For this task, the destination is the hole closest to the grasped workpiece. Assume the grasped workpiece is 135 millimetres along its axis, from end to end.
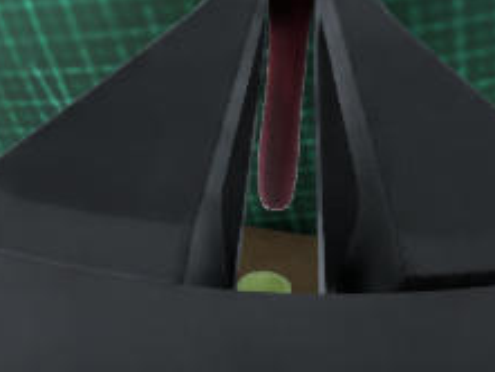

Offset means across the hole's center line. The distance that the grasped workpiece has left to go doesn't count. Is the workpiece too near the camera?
No
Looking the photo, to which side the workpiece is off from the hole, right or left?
Right
